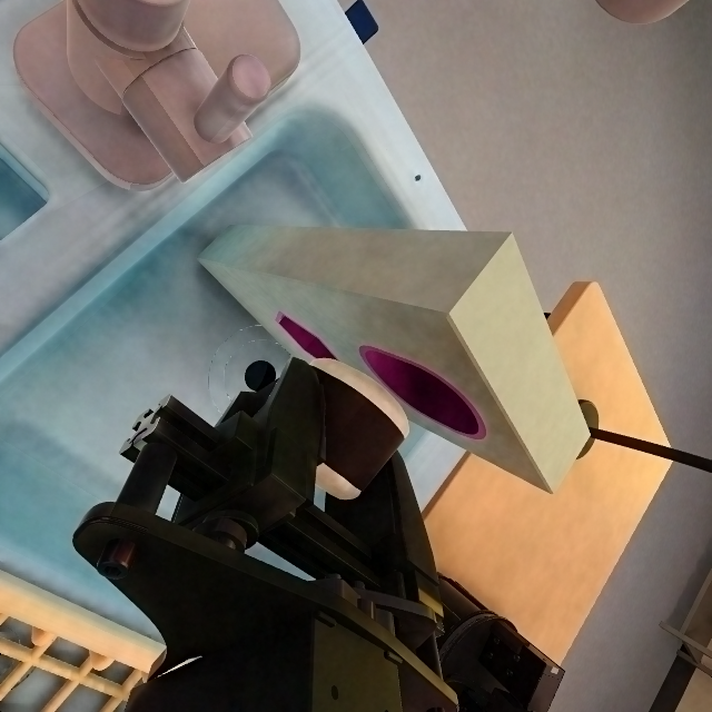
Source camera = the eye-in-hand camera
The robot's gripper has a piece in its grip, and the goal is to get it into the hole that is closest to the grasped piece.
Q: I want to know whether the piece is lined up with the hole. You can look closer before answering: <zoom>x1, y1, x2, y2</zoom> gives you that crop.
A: <zoom>240, 240, 540, 540</zoom>
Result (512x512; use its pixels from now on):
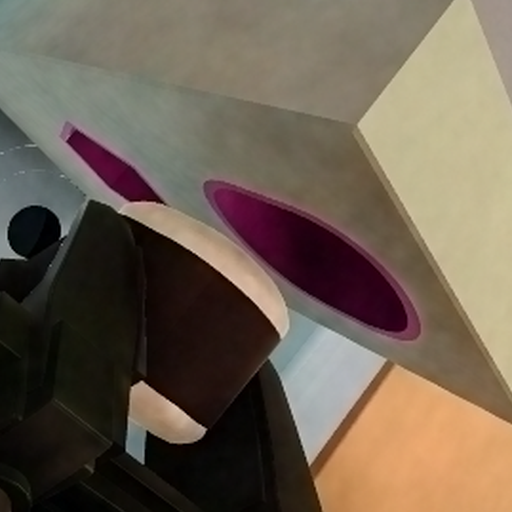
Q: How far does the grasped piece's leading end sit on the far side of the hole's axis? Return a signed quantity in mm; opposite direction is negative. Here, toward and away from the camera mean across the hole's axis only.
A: 1.2
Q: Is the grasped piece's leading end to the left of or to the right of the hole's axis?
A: Left
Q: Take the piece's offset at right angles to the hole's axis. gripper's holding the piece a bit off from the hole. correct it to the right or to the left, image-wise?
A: to the right
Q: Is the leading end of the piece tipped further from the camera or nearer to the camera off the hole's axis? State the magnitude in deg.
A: 0.4° nearer
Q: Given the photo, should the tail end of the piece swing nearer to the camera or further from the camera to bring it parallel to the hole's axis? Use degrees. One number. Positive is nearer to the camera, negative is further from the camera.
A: 0.4
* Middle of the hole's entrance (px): (308, 261)
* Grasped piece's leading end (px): (219, 248)
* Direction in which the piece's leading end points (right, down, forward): [0.61, -0.76, 0.23]
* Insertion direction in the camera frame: [0.62, -0.75, 0.24]
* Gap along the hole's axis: 8.3 mm
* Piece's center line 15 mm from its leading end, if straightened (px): (169, 311)
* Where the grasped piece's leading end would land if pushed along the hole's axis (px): (246, 215)
